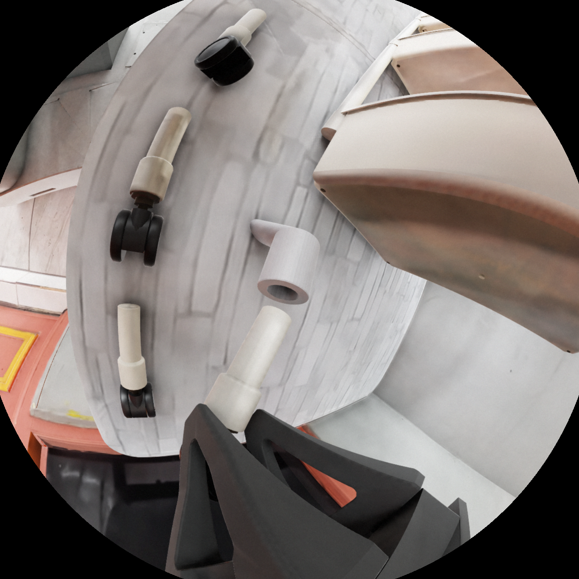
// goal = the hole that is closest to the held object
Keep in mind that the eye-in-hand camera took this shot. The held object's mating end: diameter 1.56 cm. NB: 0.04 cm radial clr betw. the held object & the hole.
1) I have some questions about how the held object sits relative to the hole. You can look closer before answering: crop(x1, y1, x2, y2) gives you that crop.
crop(180, 170, 410, 400)
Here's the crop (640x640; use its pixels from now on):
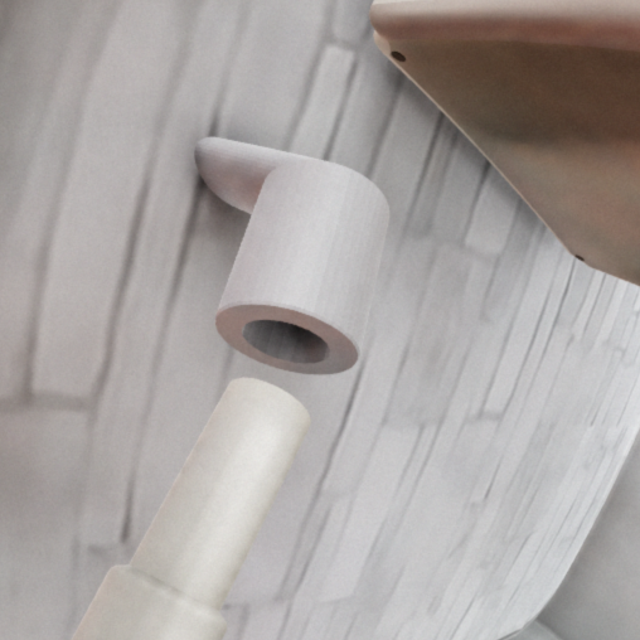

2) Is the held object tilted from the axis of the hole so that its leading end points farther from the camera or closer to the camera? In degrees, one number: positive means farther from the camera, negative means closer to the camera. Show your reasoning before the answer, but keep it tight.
If it were straight, the held object would be seen about 72° from end-on
It's seen about 68° from end-on
Its rear end leans 72 - 68 = 4° closer to the camera, so its leading end points farther from the camera
Final answer: 4

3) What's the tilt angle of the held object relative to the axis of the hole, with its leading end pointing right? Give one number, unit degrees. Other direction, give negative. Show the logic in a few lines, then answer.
Leading end at [270, 402]
30 mm back along its center line: [190, 557]
If it were straight, that would be at [223, 571]
The difference has a component of 35.7 px left
At about 6.31 px/mm, that's 35.7 / 6.31 = 5.7 mm
Its rear end leans asin(5.7 / 30) = 11° that way, so its leading end points right
Final answer: 11
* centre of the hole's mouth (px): [285, 342]
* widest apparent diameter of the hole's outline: 91 px
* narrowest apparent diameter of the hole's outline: 37 px
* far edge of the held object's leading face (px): [265, 418]
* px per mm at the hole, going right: 5.5
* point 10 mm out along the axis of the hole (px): [271, 393]
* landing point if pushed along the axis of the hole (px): [287, 343]
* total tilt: 12 deg
